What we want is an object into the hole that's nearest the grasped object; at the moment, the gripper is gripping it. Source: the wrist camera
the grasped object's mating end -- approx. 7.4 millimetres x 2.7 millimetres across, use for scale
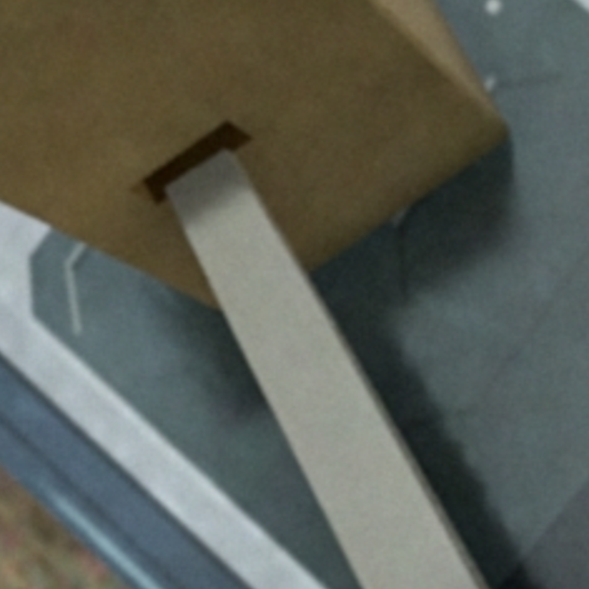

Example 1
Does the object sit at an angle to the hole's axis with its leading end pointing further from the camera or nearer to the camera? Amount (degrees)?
nearer, 3 degrees
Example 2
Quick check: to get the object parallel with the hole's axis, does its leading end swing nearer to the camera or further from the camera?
further
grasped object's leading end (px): (199,171)
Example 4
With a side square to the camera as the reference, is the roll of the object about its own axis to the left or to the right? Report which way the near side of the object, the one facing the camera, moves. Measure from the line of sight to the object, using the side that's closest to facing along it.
left
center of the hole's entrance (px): (191,163)
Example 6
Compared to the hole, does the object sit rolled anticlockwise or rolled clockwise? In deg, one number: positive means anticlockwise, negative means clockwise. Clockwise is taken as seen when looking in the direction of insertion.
-1
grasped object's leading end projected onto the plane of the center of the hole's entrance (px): (195,164)
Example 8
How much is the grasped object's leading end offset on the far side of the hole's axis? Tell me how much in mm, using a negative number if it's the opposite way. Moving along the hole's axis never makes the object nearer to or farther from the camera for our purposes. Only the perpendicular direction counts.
0.5
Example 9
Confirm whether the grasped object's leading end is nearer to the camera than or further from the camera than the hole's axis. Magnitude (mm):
further, 0.5 mm
